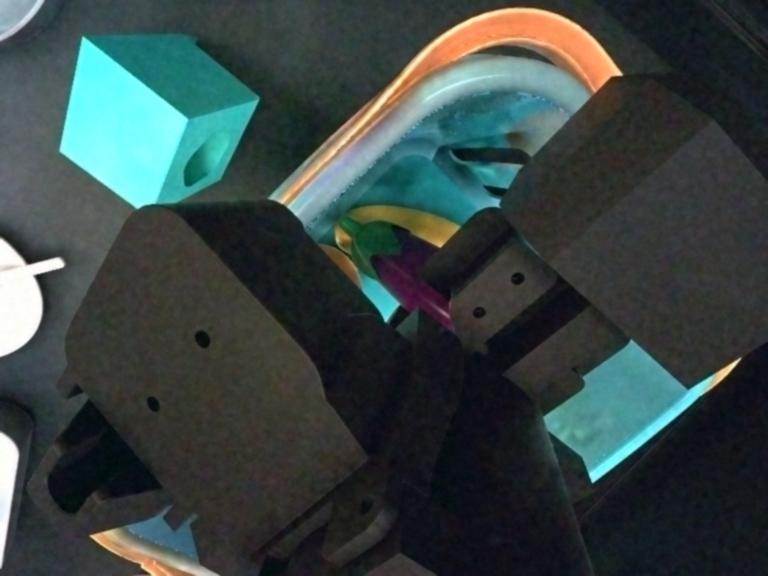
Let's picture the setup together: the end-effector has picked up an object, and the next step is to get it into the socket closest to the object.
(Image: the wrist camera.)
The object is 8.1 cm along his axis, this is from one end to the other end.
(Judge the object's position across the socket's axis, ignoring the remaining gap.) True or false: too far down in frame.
False
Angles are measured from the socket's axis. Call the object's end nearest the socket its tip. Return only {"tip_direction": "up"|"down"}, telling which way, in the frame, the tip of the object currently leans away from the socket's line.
{"tip_direction": "down"}
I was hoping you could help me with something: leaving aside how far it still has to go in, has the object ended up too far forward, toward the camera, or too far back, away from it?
forward
